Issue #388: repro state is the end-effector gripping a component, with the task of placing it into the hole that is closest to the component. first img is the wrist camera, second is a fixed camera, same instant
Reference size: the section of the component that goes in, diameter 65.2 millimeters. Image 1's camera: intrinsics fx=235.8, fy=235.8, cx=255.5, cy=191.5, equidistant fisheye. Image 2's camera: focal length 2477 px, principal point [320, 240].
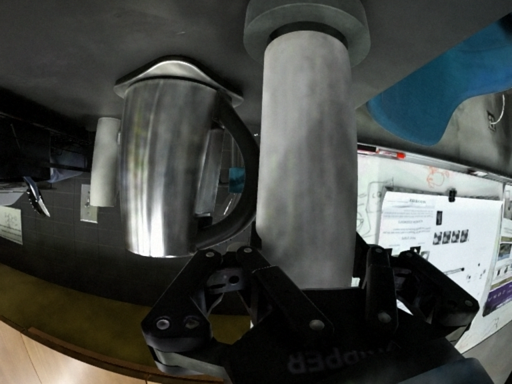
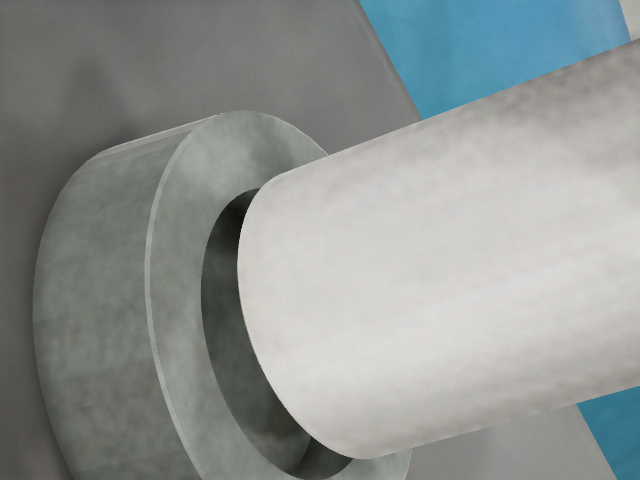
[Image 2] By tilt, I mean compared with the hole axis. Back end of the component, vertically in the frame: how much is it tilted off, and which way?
4.1°, up
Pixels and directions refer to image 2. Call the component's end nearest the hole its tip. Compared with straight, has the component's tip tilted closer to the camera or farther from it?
Farther from the camera.
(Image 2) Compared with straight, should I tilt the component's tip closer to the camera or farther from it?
Closer to the camera.
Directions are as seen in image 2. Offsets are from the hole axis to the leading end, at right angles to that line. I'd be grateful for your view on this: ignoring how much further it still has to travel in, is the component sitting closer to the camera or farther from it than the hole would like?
closer
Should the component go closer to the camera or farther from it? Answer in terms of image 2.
Farther
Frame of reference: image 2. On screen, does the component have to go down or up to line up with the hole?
Down
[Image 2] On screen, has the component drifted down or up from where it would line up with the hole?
Up
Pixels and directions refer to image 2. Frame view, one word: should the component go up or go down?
down
